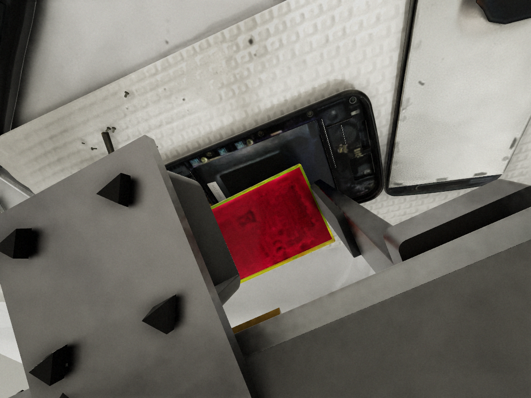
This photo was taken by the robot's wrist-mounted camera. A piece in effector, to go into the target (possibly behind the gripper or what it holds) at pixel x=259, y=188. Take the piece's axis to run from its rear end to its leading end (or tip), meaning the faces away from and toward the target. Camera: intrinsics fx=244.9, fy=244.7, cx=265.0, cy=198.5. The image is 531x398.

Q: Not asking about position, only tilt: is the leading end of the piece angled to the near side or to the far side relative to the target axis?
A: far side
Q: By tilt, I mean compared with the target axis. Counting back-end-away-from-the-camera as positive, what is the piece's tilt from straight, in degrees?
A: -23.2 degrees
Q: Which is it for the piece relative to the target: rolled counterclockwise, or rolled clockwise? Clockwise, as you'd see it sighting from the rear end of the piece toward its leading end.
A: counterclockwise
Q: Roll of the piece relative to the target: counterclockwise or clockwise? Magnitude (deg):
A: 3.1° counterclockwise
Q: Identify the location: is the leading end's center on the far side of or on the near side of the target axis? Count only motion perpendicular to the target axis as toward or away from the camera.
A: far side
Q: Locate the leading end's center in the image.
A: [256, 230]
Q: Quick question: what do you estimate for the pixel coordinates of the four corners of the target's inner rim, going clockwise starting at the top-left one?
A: [132, 181], [367, 85], [385, 195], [194, 250]
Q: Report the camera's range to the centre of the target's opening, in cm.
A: 14.9 cm
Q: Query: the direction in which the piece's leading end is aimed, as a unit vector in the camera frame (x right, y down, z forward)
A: [-0.01, -0.26, 0.97]
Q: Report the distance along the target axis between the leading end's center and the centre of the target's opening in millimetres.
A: 21.1 mm
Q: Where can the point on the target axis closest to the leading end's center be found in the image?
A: [258, 211]
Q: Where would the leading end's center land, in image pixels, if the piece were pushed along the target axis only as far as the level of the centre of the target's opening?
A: [258, 207]
